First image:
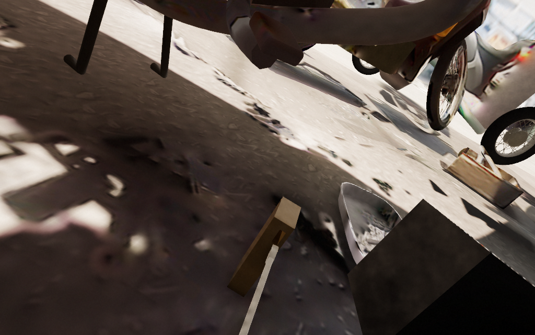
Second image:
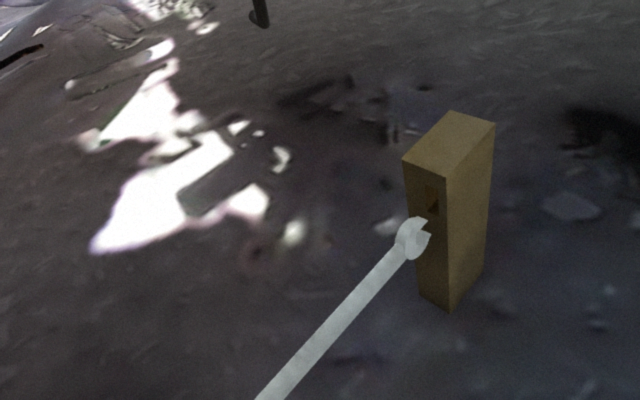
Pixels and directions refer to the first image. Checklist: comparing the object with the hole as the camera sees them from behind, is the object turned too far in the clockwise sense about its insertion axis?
No
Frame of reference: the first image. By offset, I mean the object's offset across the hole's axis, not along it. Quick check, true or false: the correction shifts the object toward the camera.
True
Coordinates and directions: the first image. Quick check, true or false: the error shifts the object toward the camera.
False
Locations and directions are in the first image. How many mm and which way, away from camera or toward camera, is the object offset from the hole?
6.3 mm away from the camera.
